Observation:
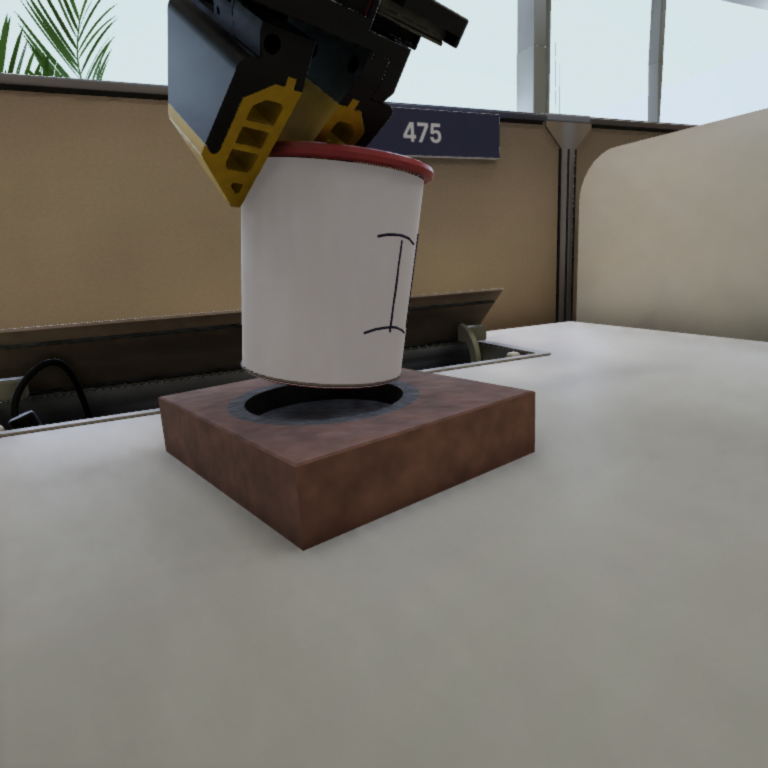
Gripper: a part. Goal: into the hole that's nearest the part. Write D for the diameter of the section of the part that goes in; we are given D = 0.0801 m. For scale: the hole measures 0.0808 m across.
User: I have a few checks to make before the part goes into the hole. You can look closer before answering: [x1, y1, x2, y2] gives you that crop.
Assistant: [100, 130, 480, 510]
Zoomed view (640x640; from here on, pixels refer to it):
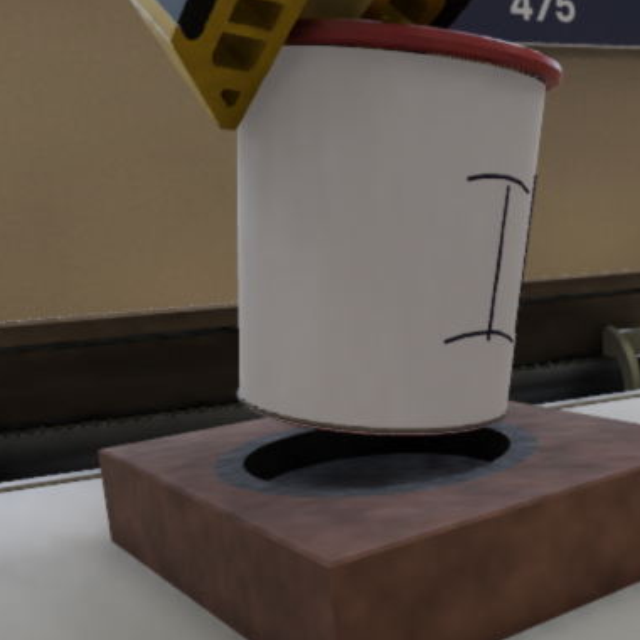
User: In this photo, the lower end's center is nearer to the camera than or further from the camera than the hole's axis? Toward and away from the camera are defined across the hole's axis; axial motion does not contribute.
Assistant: Nearer
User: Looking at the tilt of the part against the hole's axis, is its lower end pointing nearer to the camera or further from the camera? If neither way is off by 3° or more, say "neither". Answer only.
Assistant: neither
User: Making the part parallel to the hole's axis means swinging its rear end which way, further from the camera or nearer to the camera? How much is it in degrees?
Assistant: 2° further
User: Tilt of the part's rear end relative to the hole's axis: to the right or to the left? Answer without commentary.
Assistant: Right
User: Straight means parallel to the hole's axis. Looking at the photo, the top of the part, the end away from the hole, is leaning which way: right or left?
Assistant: right
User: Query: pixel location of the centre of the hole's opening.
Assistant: [378, 449]
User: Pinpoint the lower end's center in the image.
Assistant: [375, 404]
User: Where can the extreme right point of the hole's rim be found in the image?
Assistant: [508, 438]
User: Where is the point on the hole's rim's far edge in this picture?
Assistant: [376, 421]
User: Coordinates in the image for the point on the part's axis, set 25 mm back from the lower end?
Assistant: [379, 320]
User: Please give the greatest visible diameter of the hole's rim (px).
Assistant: 266
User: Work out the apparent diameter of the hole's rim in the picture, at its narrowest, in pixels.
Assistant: 64
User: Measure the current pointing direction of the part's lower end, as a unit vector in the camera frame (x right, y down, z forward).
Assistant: [-0.08, 0.97, 0.24]
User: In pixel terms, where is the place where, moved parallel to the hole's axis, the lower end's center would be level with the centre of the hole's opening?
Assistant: [378, 452]
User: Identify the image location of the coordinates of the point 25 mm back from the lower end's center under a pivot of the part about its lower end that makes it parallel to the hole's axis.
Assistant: [368, 320]
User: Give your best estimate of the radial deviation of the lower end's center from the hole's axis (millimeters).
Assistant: 3.4
